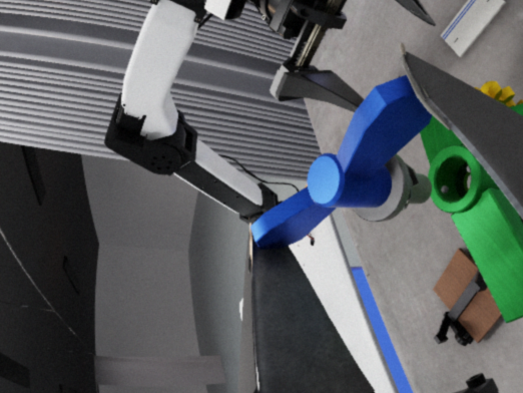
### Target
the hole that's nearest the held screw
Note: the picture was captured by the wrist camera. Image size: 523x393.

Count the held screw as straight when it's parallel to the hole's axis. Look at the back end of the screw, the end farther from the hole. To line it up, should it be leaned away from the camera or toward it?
Away
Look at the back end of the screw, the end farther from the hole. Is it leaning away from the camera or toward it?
Toward it
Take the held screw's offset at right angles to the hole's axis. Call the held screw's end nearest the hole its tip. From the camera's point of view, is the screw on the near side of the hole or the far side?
The far side.
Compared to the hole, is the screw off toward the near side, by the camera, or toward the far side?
Toward the far side, 2 mm.
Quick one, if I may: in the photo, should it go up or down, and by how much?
Up, 6 mm
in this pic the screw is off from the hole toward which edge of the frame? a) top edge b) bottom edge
b
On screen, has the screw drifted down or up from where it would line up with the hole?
Down
